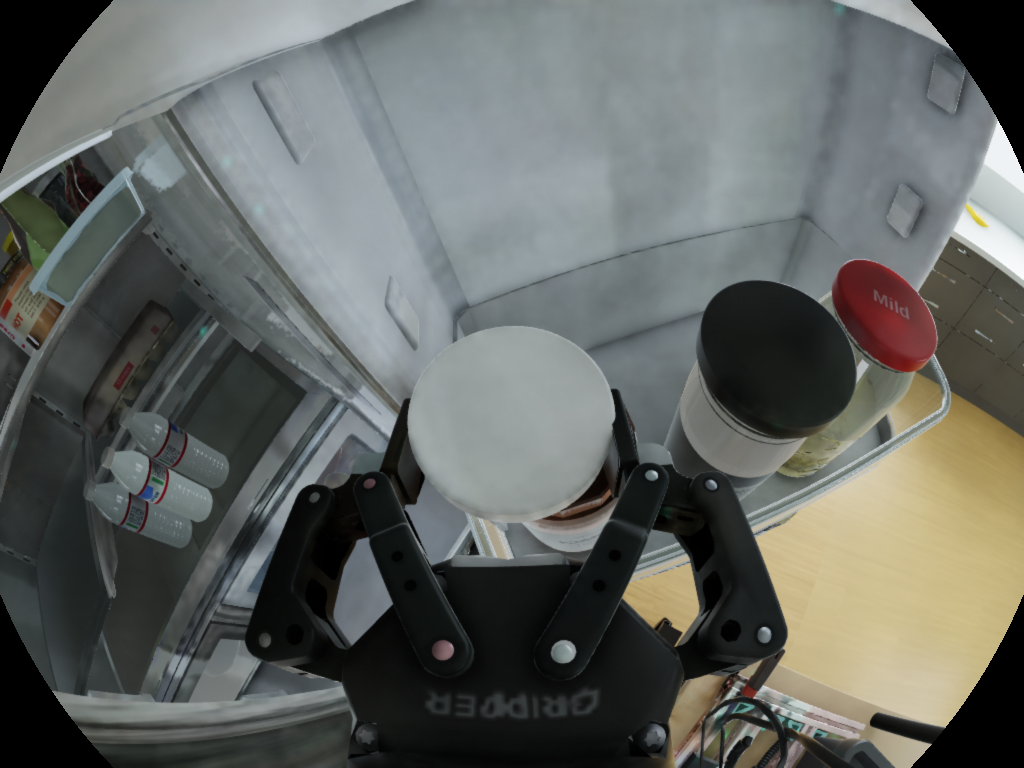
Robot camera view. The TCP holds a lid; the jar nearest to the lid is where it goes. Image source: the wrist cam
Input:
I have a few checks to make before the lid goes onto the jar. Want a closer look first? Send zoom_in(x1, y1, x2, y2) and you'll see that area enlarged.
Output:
zoom_in(260, 230, 630, 600)
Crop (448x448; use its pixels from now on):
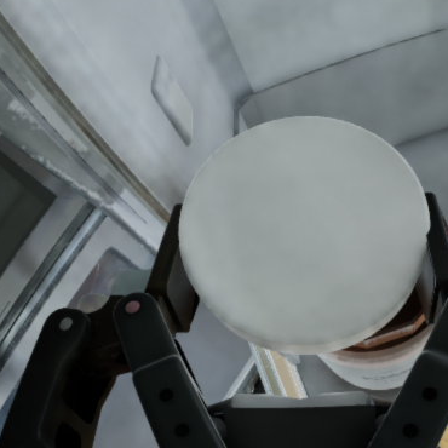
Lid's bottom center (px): (305,237)
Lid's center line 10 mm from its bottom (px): (303,224)
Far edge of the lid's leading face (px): (275,146)
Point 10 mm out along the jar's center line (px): (357,236)
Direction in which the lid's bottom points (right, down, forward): [0.05, 0.50, 0.86]
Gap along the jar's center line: 23 mm
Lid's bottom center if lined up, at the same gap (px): (353,219)
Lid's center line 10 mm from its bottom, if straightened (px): (298,223)
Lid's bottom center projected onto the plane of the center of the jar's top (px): (318,264)
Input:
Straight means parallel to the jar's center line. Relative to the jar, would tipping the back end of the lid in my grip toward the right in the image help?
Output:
No
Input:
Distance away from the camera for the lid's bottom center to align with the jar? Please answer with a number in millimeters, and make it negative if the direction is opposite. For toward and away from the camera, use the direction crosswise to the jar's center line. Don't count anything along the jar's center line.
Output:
0
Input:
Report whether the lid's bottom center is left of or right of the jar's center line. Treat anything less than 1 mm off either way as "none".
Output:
Left
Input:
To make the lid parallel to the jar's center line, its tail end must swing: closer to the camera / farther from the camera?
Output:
Farther
